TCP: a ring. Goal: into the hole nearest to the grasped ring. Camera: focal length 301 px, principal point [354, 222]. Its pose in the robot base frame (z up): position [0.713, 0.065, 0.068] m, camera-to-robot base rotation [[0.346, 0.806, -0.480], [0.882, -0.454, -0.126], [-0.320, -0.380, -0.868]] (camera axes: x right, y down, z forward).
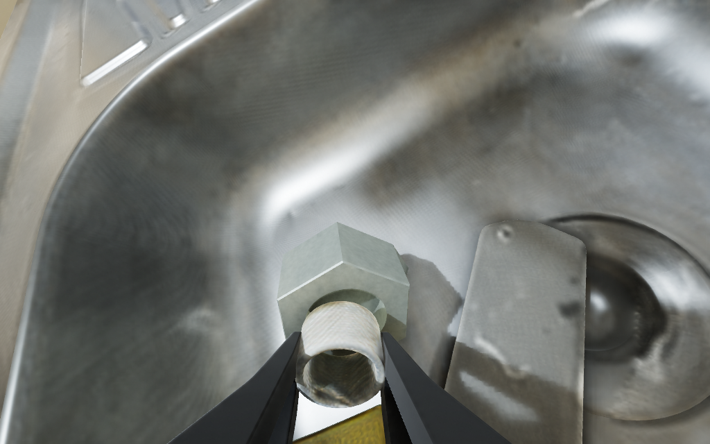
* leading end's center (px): [340, 331]
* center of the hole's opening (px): [346, 320]
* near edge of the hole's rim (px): [343, 289]
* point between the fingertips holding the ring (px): [340, 345]
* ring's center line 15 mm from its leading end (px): [340, 364]
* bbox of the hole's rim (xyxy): [305, 288, 386, 348]
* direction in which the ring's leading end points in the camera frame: [-0.03, -0.39, 0.92]
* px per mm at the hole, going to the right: 2.5
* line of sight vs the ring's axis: 43°
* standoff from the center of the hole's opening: 5.0 mm
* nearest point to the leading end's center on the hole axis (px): [347, 330]
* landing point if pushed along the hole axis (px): [339, 321]
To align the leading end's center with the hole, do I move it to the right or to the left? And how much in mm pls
2.7 mm right
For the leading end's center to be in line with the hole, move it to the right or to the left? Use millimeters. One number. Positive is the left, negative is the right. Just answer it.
-2.7
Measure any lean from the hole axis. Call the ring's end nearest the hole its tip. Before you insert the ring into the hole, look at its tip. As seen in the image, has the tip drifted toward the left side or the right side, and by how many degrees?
The right side, 5 degrees
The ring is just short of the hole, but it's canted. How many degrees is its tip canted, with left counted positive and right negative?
-5°
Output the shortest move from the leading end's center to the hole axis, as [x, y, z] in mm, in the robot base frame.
[0.5, 2.5, -0.8]
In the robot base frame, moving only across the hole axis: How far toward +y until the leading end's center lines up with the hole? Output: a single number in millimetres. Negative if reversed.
2.5
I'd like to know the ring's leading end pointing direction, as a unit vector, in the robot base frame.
[-0.77, 0.03, -0.64]
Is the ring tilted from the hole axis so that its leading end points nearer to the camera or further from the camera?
further
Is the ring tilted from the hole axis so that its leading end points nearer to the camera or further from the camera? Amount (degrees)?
6° further
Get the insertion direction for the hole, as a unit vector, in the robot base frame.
[-0.85, 0.00, -0.53]
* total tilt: 8°
